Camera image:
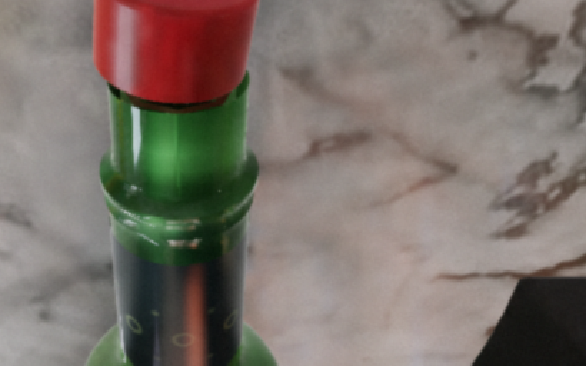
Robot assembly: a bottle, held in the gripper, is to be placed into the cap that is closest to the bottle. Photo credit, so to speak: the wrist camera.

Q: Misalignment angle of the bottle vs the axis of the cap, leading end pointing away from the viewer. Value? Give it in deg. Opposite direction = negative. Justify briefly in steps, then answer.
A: Leading end at [178, 76]
50 mm back along its center line: [180, 297]
If it were straight, that would be at [154, 280]
The difference has a component of 15.8 px toward the viewer
At about 4.23 px/mm, that's 15.8 / 4.23 = 3.7 mm
Its rear end leans asin(3.7 / 50) = 4° that way, so its leading end points away from the viewer
=> 4
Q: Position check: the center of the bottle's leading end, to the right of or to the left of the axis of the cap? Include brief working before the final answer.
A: Leading end at [178, 76], cap at [170, 59]
Gap along the axis ≈ 3.2 mm
Pushed straight in, it lands at [180, 58]
Its miss has a component of 10.0 px to the right
Scale that way ≈ 6.52 px/mm
Offset = 10.0 / 6.52 = 1.5 mm
=> right
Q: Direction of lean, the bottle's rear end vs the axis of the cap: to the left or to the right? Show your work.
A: Leading end at [178, 76]
50 mm back along its center line: [180, 297]
If it were straight, that would be at [154, 280]
The difference has a component of 27.5 px to the right
At about 4.96 px/mm, that's 27.5 / 4.96 = 5.5 mm
Its rear end leans asin(5.5 / 50) = 6° that way, so its leading end points to the left
=> right
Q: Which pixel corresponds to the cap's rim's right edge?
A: [243, 67]
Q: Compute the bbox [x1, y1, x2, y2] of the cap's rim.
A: [96, 24, 243, 101]
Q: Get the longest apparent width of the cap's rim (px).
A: 148 px
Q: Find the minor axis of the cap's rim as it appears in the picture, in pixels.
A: 77 px
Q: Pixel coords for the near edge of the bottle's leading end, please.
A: [174, 113]
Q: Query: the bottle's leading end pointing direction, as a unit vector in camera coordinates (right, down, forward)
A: [0.00, -0.88, -0.48]
